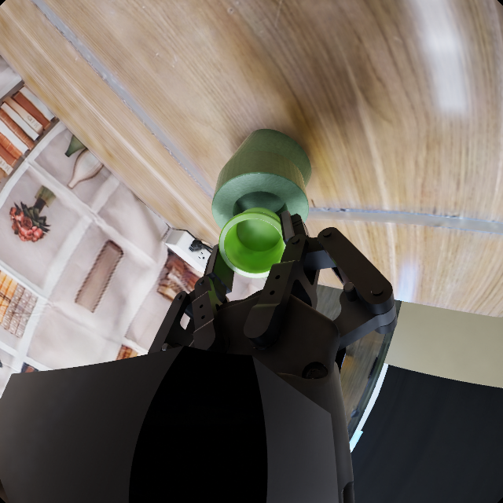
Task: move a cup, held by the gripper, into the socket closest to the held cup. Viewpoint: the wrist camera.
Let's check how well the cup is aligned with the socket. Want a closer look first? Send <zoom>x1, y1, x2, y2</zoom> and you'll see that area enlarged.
<zoom>180, 160, 310, 290</zoom>
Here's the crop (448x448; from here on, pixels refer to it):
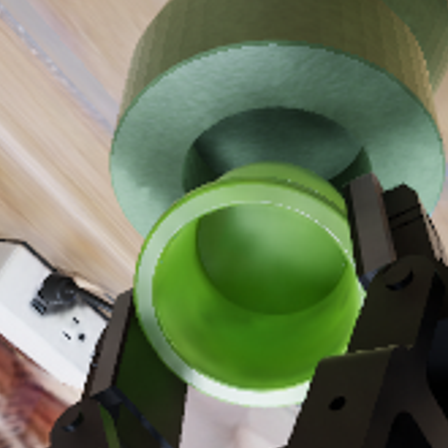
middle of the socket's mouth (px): [277, 182]
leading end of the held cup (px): [273, 240]
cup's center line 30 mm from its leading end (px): [258, 291]
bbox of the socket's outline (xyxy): [181, 107, 372, 246]
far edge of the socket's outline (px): [276, 246]
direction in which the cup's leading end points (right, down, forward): [0.13, -0.44, 0.89]
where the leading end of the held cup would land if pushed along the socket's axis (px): [273, 204]
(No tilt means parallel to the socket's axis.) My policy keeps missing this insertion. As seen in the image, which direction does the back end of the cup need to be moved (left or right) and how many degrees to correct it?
Right, 6 degrees
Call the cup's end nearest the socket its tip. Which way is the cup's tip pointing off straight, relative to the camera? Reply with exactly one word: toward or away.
away
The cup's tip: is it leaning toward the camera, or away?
away
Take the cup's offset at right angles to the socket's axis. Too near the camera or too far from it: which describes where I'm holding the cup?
Too far from it.
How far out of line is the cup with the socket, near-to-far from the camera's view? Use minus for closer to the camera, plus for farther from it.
+7.6 mm
